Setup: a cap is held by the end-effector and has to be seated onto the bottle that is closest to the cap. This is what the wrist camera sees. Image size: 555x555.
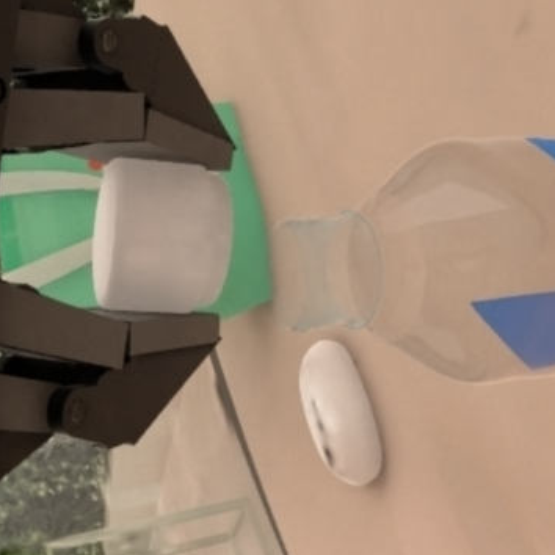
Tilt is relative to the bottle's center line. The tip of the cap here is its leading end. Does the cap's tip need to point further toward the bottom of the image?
No

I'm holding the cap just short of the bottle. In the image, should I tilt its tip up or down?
Up

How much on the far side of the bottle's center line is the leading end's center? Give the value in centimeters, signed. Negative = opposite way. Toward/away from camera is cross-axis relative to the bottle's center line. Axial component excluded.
-0.06

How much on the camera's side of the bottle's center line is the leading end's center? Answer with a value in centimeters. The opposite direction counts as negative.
0.06

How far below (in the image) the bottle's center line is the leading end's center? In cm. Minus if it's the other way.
-0.93
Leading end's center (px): (211, 240)
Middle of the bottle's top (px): (289, 275)
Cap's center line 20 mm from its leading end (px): (123, 233)
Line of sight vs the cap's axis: 73 degrees
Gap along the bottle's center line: 1.85 cm
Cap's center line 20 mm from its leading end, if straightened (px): (123, 247)
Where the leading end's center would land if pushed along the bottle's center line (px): (287, 235)
